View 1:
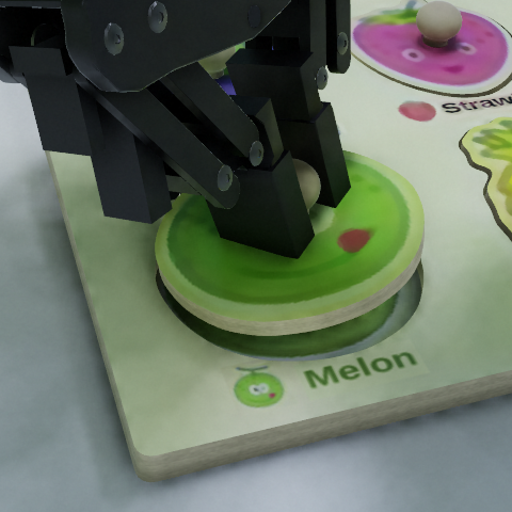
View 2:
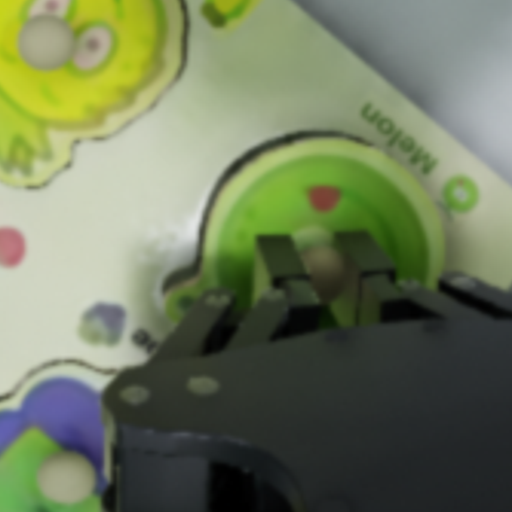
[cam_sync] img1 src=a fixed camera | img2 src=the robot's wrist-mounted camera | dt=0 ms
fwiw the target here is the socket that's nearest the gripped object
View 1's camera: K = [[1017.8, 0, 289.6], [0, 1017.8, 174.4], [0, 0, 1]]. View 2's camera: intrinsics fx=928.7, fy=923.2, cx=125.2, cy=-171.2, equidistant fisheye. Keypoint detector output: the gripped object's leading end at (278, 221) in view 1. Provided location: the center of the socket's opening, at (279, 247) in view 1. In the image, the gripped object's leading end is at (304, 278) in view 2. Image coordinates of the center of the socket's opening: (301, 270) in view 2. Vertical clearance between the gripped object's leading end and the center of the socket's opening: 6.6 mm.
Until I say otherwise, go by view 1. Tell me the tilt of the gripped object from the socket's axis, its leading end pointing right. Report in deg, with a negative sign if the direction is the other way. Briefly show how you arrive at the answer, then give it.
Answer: Leading end at (278, 221)
10 mm back along its center line: (273, 184)
If it were straight, that would be at (281, 183)
The difference has a component of 8.2 px left
At about 4.96 px/mm, that's 8.2 / 4.96 = 1.7 mm
Its tail end leans asin(1.7 / 10) = 10° that way, so its leading end points right
Answer: 10

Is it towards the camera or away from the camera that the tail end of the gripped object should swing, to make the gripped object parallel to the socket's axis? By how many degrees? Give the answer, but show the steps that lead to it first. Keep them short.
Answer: Leading end at (278, 221)
10 mm back along its center line: (273, 184)
If it were straight, that would be at (281, 183)
The difference has a component of 1.2 px towards the camera
At about 3.03 px/mm, that's 1.2 / 3.03 = 0.4 mm
Its tail end leans asin(0.4 / 10) = 2° that way, so its leading end points away from the camera
Answer: Away, 2 degrees
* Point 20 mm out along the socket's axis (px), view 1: (286, 171)
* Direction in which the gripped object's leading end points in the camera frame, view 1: [0.10, 0.77, 0.63]
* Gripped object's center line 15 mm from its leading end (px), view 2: (320, 299)
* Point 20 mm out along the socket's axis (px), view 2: (311, 285)
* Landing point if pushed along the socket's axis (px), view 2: (301, 273)
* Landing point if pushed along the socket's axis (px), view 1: (276, 245)
